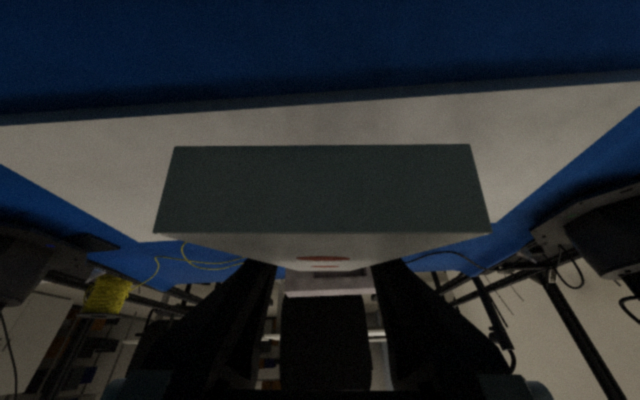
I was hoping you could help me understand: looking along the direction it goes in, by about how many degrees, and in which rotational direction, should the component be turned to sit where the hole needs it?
2° counterclockwise

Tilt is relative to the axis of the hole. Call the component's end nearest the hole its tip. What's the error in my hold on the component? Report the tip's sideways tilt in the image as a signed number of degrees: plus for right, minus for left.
-2°

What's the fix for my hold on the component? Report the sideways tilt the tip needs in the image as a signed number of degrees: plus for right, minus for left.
2°

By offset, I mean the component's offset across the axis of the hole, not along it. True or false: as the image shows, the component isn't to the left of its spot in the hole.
False

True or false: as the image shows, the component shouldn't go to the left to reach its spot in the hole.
True

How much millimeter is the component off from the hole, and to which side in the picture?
16.5 mm to the left

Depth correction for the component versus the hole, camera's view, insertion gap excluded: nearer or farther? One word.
nearer

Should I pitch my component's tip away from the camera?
No.
